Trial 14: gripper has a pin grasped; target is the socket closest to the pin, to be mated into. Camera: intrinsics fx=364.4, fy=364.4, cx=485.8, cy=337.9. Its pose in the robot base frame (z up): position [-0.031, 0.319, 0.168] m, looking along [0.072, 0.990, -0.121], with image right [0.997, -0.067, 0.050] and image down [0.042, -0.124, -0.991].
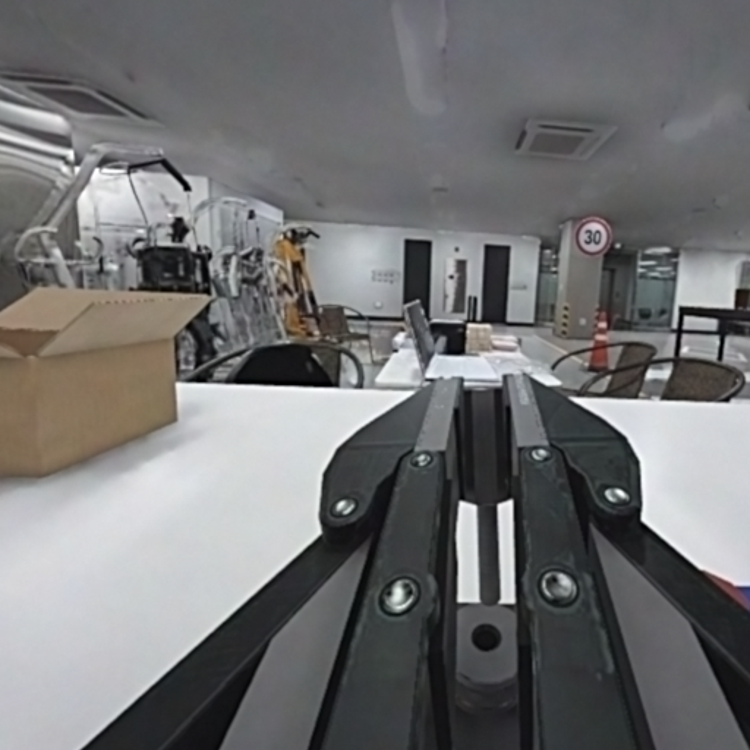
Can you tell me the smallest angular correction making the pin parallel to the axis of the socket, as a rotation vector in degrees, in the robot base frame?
[16, 4, 0]
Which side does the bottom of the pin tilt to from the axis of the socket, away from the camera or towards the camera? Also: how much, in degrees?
towards, 16°
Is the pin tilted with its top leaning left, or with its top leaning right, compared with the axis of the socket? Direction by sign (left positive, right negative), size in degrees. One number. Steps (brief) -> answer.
Bottom at (490, 601)
50 mm back along its center line: (483, 409)
If it were straight, that would be at (500, 419)
The difference has a component of 18.5 px left
At about 3.74 px/mm, that's 18.5 / 3.74 = 4.9 mm
Its top leans asin(4.9 / 50) = 6° that way, so its bottom points right
Answer: 6
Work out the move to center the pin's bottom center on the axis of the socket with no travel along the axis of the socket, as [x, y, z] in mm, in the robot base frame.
[-0.2, 2.7, 0.0]
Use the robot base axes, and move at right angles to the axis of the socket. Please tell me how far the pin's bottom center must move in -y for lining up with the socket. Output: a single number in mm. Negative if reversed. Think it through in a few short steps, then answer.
Move right ≈ -0.5 mm, along [0.99, -0.12, 0.00]
Move away from the camera ≈ 2.7 mm, along [0.12, 0.99, 0.00]
y: -0.5 × -0.12 + 2.7 × 0.99 = 2.7 mm
Answer: -2.7
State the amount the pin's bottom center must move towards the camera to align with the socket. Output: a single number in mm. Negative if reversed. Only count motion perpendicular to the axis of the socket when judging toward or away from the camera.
-2.7
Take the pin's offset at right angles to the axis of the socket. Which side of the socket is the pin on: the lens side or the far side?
the lens side
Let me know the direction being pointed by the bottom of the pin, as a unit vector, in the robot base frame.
[0.07, -0.28, -0.96]
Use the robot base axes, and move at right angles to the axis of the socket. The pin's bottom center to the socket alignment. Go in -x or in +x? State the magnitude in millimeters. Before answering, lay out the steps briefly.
Move right ≈ -0.5 mm, along [0.99, -0.12, 0.00]
Move away from the camera ≈ 2.7 mm, along [0.12, 0.99, 0.00]
x: -0.5 × 0.99 + 2.7 × 0.12 = -0.2 mm
Answer: -x, 0.2 mm
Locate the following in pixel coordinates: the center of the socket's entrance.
(486, 637)
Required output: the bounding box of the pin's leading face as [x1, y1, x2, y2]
[479, 595, 501, 608]
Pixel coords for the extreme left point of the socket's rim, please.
(473, 635)
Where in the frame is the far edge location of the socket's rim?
(487, 625)
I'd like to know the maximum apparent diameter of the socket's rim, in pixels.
26 px
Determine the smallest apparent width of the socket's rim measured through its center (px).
24 px
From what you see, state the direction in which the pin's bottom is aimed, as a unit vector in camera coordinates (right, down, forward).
[0.04, 0.99, -0.16]
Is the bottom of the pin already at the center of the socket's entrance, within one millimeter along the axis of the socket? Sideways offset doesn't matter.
no
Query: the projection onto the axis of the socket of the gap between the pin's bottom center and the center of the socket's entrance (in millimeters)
13.4 mm
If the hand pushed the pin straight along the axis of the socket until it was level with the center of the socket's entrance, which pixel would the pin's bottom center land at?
(487, 646)
